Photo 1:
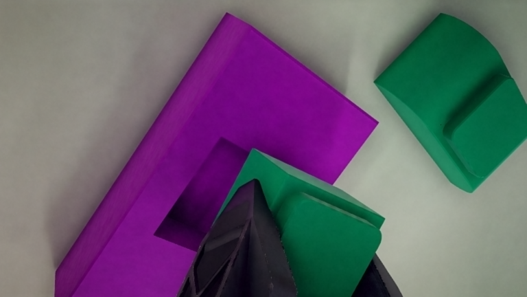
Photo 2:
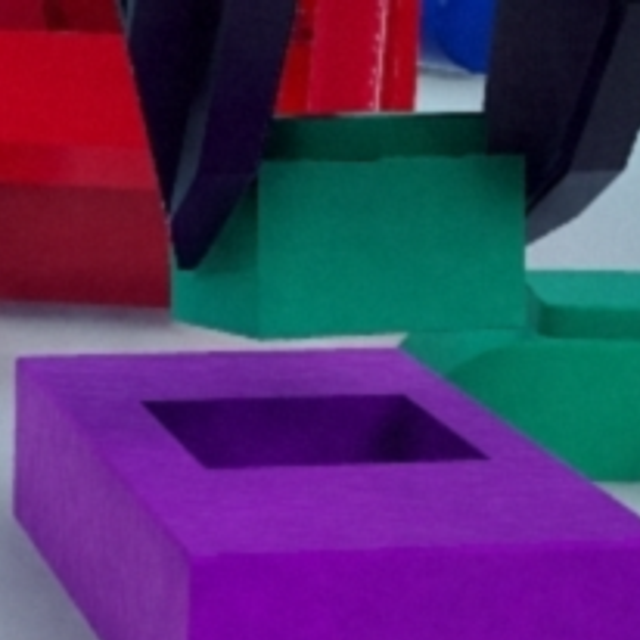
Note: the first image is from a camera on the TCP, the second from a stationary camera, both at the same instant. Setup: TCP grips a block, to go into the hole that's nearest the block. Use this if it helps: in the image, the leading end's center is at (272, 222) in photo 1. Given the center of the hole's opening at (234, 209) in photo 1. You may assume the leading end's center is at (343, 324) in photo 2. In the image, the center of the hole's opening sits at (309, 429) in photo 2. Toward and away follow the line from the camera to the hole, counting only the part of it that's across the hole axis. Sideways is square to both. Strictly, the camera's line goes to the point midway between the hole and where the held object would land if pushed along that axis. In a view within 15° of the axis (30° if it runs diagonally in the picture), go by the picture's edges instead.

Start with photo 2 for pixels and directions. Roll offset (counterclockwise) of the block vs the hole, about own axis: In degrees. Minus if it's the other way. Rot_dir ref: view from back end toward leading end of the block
4
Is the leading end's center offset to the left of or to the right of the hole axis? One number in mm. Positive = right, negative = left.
3
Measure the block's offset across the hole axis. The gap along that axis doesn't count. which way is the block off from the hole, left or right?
right
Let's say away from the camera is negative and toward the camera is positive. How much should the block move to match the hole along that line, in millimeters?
+6 mm
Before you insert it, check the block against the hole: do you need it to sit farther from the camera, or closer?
Closer
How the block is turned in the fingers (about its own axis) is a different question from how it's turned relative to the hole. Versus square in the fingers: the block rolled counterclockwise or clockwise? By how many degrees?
counterclockwise, 5°
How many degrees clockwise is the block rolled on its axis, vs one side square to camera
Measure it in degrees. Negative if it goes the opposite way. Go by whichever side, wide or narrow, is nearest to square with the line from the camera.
-21
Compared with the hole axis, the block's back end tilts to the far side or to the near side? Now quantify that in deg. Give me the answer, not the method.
far side, 7°
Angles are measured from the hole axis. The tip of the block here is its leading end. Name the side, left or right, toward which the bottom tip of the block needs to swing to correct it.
left
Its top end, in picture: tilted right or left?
left
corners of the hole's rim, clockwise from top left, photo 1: (220, 136), (308, 185), (245, 271), (152, 235)
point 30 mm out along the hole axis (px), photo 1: (275, 279)
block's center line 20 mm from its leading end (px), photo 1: (310, 261)
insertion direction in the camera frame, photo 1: [-0.36, -0.40, 0.84]
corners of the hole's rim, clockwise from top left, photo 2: (139, 401), (403, 393), (492, 460), (205, 469)
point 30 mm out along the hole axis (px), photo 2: (320, 161)
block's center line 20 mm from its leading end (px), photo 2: (340, 145)
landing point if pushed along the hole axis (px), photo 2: (339, 417)
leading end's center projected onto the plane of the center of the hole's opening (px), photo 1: (257, 201)
